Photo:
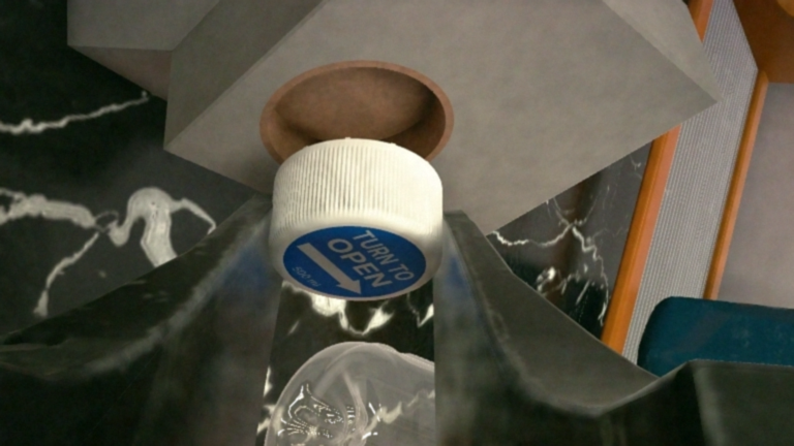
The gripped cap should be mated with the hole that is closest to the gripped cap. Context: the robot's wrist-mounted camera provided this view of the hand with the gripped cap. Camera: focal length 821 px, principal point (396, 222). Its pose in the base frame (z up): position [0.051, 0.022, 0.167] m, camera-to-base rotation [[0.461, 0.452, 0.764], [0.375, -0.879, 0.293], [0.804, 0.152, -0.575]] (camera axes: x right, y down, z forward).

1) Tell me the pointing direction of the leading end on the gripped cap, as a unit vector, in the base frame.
[0.04, 0.90, -0.43]

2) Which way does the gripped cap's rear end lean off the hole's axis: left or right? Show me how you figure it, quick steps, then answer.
Leading end at (358, 189)
10 mm back along its center line: (356, 236)
If it were straight, that would be at (361, 235)
The difference has a component of 5.7 px left
At about 5.72 px/mm, that's 5.7 / 5.72 = 1.0 mm
Its rear end leans asin(1.0 / 10) = 6° that way, so its leading end points right
Answer: left

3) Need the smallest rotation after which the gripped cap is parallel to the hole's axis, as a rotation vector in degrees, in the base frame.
[-5, 1, 2]

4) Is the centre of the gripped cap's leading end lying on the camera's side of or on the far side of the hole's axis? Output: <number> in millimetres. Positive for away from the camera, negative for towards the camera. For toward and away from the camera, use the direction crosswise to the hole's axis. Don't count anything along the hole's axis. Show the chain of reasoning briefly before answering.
Leading end at (358, 189), hole at (357, 129)
Gap along the axis ≈ 6.4 mm
Pushed straight in, it lands at (356, 161)
Its miss has a component of 32.2 px away from the camera
Scale that way ≈ 3.45 px/mm
Offset = 32.2 / 3.45 = 9.3 mm
Answer: +9.3

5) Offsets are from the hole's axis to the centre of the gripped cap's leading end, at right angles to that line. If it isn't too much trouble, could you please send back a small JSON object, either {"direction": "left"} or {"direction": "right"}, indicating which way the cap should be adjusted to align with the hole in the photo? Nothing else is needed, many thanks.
{"direction": "right"}

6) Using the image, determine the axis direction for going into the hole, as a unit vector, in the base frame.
[0.00, 0.86, -0.51]
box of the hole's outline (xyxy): [268, 66, 445, 181]
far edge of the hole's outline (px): (361, 181)
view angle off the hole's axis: 50°
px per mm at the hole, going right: 5.7
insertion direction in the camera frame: [-0.08, -0.83, 0.54]
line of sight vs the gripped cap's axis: 55°
